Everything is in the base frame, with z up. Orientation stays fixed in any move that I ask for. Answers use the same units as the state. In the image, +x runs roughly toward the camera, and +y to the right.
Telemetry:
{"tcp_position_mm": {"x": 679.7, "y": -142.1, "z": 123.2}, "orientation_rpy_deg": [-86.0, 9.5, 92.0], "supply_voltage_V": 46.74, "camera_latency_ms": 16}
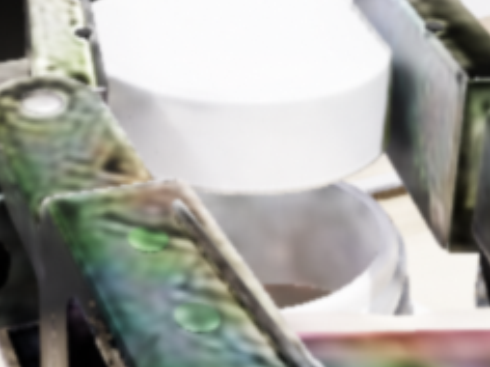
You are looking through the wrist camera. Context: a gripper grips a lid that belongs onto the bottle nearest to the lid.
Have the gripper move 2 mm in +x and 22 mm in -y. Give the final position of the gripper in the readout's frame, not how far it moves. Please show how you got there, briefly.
Now at {"x": 679.7, "y": -142.1, "z": 123.2}
Move by {"x": 2.0, "y": -22.0, "z": 0.0}
x: 679.7 + 2.0 = 681.7
y: -142.1 - 22.0 = -164.1
z: 123.2 + 0.0 = 123.2
So: {"x": 681.7, "y": -164.1, "z": 123.2}
